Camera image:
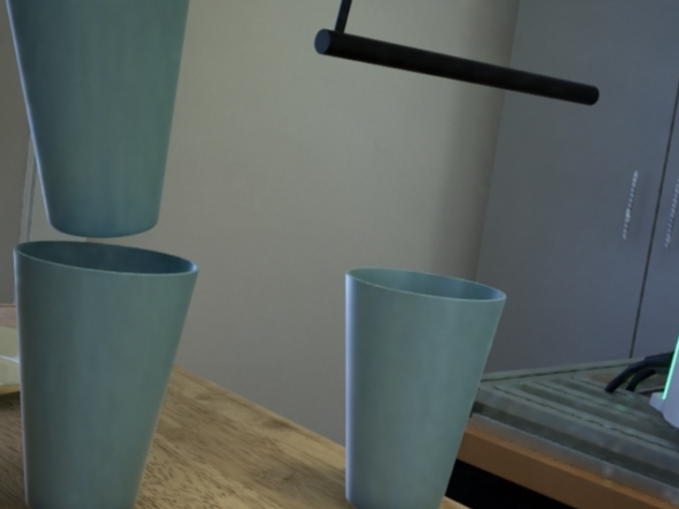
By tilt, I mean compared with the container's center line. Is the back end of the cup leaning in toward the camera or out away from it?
toward
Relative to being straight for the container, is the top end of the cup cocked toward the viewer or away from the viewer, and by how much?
Toward the viewer, 9°
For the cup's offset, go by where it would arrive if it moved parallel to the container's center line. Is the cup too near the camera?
No
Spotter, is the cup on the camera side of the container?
No
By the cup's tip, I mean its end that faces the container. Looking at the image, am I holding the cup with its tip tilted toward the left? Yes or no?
No
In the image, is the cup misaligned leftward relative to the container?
Yes
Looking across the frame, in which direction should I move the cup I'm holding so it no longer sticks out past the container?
To the right.
